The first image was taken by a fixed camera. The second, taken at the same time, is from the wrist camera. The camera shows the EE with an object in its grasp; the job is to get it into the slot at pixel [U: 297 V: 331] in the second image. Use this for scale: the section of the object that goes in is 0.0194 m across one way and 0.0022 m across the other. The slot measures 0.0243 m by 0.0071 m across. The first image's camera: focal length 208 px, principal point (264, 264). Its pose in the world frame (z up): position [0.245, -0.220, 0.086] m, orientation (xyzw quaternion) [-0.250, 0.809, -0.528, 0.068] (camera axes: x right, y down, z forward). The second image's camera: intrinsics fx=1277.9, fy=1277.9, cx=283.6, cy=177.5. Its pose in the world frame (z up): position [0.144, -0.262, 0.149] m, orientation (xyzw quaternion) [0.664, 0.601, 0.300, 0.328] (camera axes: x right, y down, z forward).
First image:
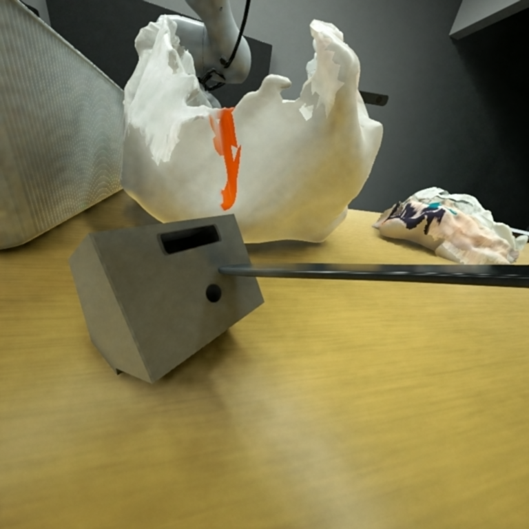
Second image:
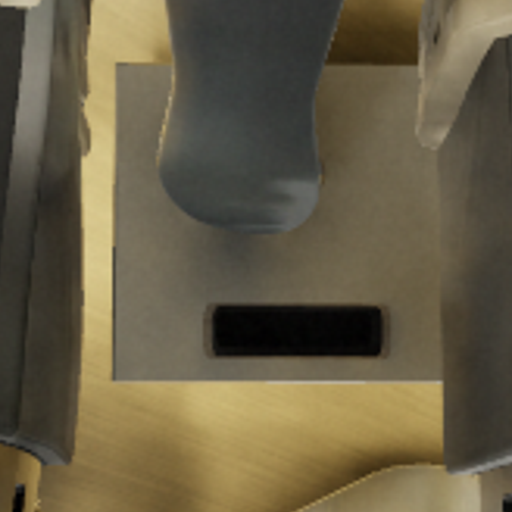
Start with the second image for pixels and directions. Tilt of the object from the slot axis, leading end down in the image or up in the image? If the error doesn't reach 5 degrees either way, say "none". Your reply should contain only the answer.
Down
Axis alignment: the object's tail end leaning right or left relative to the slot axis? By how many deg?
Right, 1.4 degrees
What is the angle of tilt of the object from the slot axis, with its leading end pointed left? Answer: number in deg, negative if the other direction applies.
1.4
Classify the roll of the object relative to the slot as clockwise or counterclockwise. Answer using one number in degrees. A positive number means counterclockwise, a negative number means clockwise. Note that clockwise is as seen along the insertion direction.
-9.2
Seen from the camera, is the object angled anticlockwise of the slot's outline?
No
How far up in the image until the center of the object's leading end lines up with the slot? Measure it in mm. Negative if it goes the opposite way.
-15.0
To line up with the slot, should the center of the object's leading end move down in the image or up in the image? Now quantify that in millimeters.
Down, 15.0 mm
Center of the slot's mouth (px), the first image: (193, 237)
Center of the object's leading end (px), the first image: (223, 268)
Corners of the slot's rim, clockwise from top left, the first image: (158, 234), (214, 224), (220, 240), (166, 254)
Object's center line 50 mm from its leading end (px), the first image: (347, 271)
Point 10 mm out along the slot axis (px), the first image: (208, 230)
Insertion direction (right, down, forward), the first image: [-0.75, 0.19, 0.63]
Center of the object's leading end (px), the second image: (238, 225)
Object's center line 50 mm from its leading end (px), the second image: (244, 123)
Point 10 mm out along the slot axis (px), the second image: (299, 336)
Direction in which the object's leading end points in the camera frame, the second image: [-0.05, 0.25, 0.97]
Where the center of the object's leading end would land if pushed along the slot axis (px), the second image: (238, 225)
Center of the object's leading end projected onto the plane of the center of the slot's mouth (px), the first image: (223, 268)
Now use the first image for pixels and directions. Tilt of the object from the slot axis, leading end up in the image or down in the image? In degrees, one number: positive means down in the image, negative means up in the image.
-10.9
